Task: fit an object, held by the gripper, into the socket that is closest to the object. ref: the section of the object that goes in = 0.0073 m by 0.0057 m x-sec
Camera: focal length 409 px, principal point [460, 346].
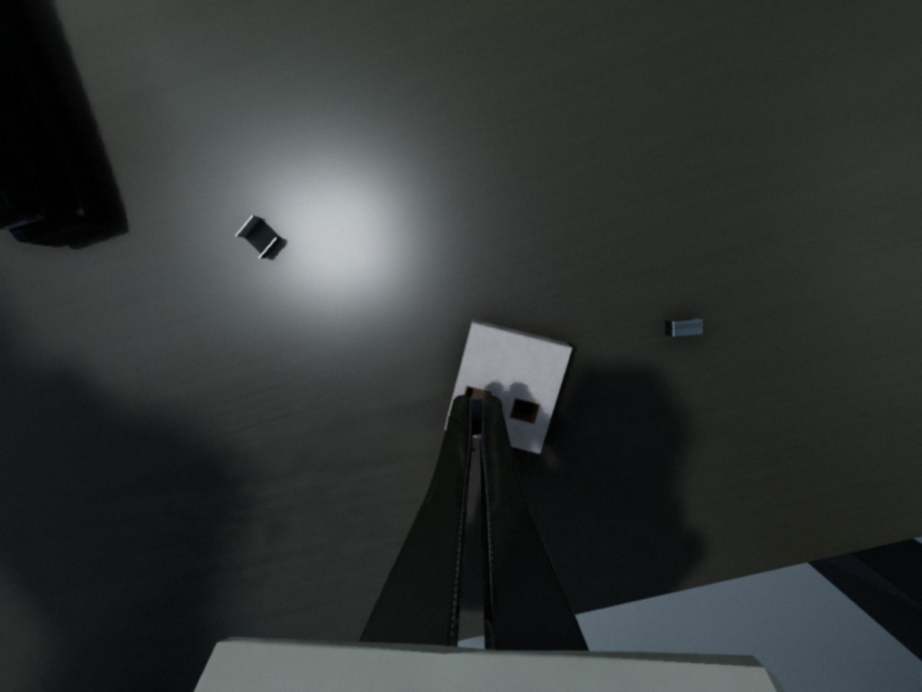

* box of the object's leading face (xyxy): [464, 396, 489, 413]
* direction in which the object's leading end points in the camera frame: [0.04, -0.42, 0.91]

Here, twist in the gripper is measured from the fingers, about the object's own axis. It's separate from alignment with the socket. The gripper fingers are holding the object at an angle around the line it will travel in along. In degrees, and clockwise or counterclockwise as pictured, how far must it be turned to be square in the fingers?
12 degrees, clockwise

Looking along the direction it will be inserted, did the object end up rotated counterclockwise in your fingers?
Yes
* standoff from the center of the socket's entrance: 17.9 mm
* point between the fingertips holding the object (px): [477, 403]
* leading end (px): [476, 405]

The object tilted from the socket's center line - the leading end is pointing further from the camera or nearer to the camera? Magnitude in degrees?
15° nearer
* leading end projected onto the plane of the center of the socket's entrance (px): [476, 390]
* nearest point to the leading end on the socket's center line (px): [476, 414]
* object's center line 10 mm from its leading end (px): [476, 422]
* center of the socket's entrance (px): [476, 398]

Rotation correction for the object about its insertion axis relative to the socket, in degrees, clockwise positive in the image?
+25

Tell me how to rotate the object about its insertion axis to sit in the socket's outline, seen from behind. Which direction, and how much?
Clockwise, 25 degrees
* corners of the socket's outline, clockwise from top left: [467, 387], [489, 392], [485, 410], [463, 404]

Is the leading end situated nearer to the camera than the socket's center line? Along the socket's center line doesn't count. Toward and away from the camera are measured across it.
yes

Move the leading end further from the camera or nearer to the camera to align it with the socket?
further
